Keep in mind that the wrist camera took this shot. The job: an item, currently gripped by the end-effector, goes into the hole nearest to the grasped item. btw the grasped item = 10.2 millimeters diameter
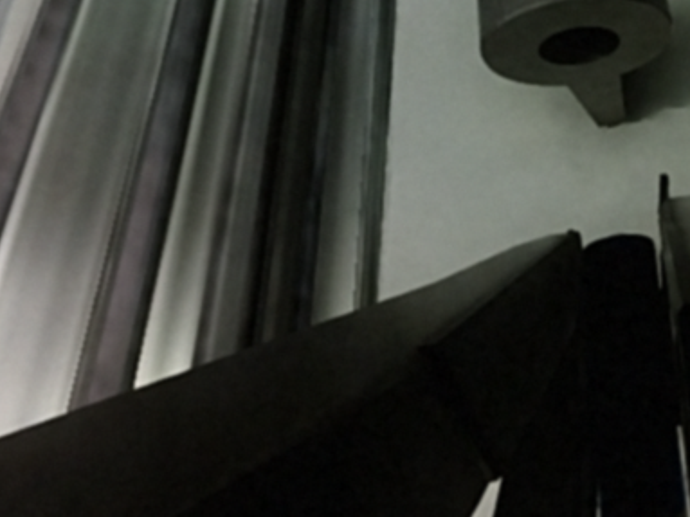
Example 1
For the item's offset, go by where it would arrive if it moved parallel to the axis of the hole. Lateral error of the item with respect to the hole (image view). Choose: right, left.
Right
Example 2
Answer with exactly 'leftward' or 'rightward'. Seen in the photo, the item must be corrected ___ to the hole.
leftward
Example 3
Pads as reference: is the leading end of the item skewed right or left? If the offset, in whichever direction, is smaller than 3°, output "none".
none
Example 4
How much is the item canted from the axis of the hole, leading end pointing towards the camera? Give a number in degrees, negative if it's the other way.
-6
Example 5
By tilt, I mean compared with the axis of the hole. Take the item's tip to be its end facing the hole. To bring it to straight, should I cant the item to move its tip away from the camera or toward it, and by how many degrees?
Tip toward the camera, 6°
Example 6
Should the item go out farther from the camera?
No
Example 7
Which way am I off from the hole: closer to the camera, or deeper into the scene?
Deeper into the scene.
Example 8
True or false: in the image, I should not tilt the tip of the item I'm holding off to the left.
False
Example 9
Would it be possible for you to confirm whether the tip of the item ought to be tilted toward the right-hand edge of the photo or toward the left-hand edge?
It ought to be tilted toward the left-hand edge.
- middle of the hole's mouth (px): [579, 46]
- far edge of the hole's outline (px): [582, 63]
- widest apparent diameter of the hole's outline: 82 px
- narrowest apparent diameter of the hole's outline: 36 px
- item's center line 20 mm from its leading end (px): [633, 399]
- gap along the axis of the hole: 29.0 mm
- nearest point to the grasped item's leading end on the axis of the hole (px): [606, 233]
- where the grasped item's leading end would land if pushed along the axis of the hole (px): [590, 56]
